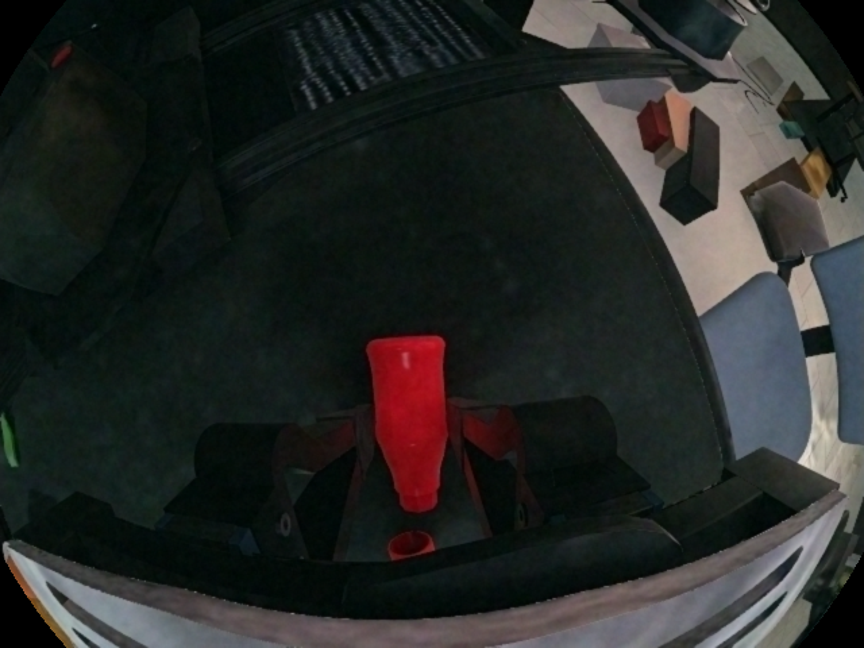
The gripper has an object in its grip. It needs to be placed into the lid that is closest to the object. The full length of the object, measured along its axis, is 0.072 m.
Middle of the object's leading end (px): (418, 503)
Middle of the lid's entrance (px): (409, 543)
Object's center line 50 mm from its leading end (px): (409, 392)
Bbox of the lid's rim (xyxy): [391, 532, 428, 554]
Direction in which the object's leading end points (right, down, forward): [0.07, 1.00, 0.01]
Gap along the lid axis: 21 mm
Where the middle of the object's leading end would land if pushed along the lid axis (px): (428, 539)
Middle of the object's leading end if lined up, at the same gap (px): (398, 507)
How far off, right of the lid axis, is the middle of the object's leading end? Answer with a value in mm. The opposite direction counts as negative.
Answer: +9
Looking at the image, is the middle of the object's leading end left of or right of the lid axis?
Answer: Right
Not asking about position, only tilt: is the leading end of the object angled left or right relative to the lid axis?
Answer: Left
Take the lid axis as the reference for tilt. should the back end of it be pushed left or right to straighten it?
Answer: left
